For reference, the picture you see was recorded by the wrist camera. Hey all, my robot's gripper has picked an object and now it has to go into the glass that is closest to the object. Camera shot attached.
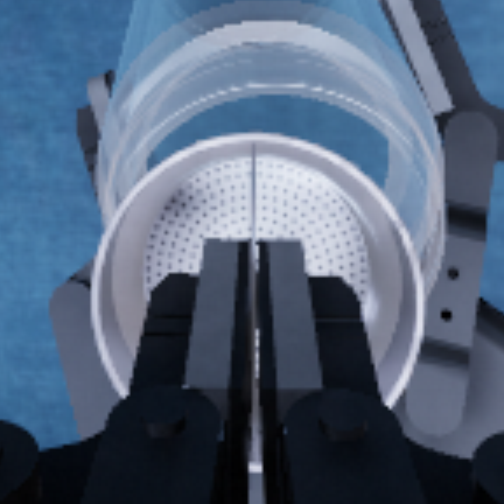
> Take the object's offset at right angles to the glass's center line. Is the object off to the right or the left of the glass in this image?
The left
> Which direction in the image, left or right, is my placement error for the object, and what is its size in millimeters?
Left, 4 mm
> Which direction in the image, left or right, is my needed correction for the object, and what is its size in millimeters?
Right, 4 mm
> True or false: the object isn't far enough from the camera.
True
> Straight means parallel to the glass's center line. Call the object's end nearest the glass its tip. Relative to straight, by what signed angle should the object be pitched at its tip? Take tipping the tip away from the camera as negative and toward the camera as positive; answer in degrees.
+16.2°
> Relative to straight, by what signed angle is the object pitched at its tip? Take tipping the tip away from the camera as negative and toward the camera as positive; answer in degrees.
-16.2°
